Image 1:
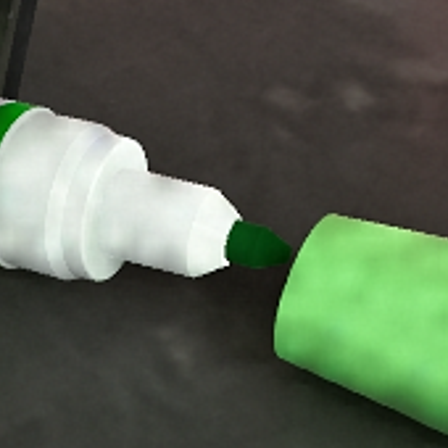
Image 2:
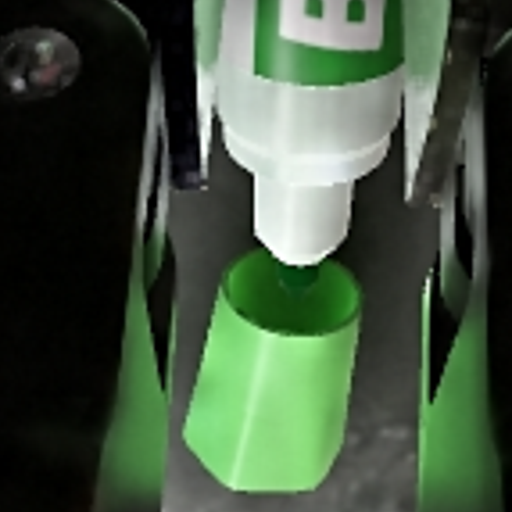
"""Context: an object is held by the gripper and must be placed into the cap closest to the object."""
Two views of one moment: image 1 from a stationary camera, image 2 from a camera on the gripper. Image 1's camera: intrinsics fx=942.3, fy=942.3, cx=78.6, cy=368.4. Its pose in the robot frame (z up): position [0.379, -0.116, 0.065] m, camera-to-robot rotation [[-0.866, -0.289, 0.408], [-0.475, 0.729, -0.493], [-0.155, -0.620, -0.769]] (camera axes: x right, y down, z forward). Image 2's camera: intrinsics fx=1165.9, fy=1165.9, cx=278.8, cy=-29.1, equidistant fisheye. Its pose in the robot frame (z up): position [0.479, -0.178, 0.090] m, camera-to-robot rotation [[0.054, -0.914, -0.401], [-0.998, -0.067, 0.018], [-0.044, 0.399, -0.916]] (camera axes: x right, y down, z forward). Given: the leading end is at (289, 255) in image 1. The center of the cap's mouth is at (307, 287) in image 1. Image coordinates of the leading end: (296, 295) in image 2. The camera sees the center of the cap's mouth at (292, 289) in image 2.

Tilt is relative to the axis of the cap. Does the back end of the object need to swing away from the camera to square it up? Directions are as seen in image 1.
Yes

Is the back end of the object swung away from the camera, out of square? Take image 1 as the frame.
No

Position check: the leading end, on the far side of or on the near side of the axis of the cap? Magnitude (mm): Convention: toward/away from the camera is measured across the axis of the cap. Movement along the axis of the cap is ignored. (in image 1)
Near side, 2.5 mm

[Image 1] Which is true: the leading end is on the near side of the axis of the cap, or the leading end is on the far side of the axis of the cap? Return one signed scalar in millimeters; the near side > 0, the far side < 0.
2.5

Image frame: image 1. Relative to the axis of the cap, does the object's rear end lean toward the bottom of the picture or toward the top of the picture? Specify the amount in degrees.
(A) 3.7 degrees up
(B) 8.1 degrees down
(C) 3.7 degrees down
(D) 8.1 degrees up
C

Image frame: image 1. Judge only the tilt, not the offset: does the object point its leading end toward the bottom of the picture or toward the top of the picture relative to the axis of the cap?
Up

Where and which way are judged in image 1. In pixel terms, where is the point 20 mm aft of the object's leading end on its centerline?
(109, 209)

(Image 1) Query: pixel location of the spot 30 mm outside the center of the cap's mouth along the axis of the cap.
(63, 205)

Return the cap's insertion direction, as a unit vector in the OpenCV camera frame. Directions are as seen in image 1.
[0.82, 0.35, -0.45]

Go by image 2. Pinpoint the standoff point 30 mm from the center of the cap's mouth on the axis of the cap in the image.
(339, 40)

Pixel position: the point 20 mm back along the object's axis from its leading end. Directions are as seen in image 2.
(306, 131)

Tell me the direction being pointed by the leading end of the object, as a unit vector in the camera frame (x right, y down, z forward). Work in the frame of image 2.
[-0.04, 0.91, 0.42]

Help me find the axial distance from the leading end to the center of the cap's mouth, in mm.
2.1 mm

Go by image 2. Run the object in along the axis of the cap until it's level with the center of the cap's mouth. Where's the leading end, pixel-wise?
(293, 310)

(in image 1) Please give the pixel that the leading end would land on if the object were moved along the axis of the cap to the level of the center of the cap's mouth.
(309, 261)
